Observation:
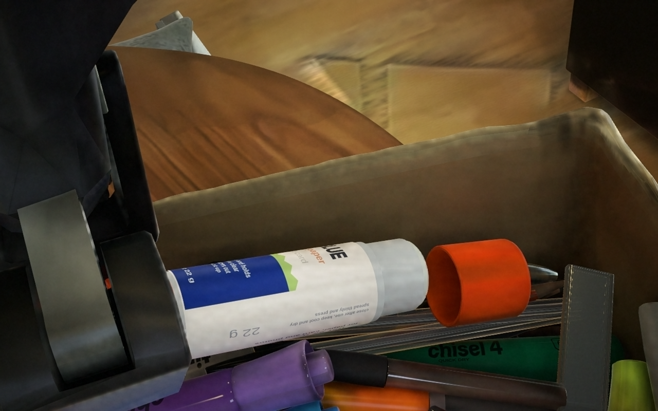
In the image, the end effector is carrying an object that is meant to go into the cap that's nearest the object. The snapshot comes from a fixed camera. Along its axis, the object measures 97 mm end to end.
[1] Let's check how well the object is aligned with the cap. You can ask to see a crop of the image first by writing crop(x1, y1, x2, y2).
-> crop(150, 21, 540, 411)
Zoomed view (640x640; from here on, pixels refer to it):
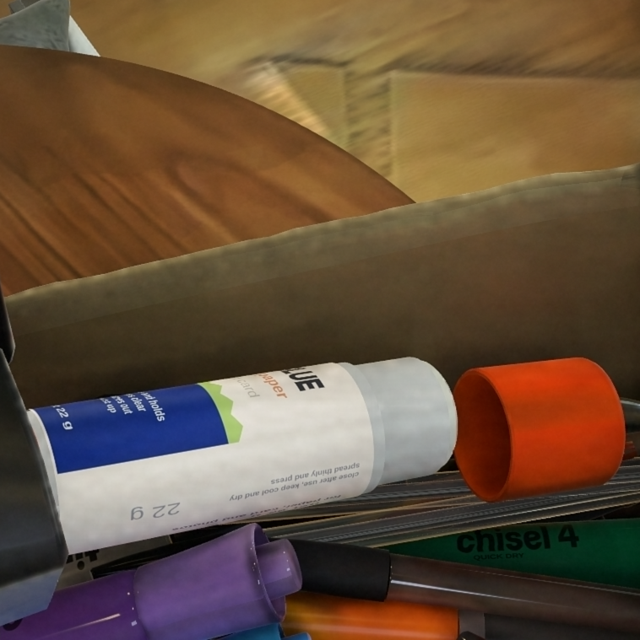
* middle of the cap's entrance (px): (479, 435)
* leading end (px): (429, 413)
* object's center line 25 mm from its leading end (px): (318, 432)
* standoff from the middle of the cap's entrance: 9.6 mm
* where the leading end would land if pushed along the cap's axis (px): (472, 409)
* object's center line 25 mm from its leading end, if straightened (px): (312, 426)
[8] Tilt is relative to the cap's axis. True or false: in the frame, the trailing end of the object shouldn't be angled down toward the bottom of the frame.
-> True
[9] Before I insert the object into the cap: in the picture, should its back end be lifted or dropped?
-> Lifted
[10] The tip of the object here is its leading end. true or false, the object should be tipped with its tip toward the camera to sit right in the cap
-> true
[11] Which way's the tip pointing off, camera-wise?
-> Away from the camera.
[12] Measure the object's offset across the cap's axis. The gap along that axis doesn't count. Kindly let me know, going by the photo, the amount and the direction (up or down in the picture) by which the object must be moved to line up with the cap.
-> Down, 5.5 mm
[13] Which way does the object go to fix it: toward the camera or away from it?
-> Toward the camera, 1.4 mm.
